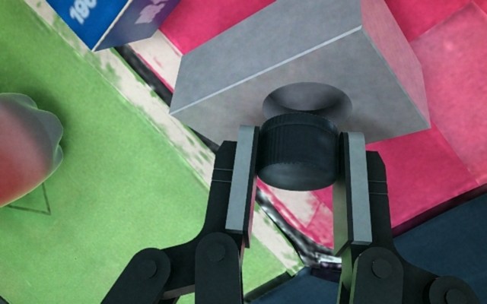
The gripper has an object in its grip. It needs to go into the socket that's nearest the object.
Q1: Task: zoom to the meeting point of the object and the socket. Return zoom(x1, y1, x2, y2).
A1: zoom(230, 30, 440, 240)
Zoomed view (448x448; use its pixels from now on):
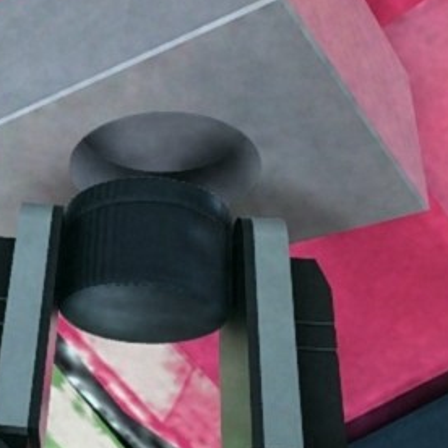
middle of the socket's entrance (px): [163, 171]
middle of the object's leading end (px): [147, 218]
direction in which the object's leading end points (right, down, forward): [0.10, -0.90, 0.42]
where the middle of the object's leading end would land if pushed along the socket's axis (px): [148, 178]
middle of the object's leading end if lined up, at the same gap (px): [162, 211]
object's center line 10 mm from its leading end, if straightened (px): [145, 270]
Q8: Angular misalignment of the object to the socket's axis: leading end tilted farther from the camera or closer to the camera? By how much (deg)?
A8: 3° closer
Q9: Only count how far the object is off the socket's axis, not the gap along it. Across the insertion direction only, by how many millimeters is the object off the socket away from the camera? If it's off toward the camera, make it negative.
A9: +2.1 mm
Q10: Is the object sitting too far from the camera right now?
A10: Yes
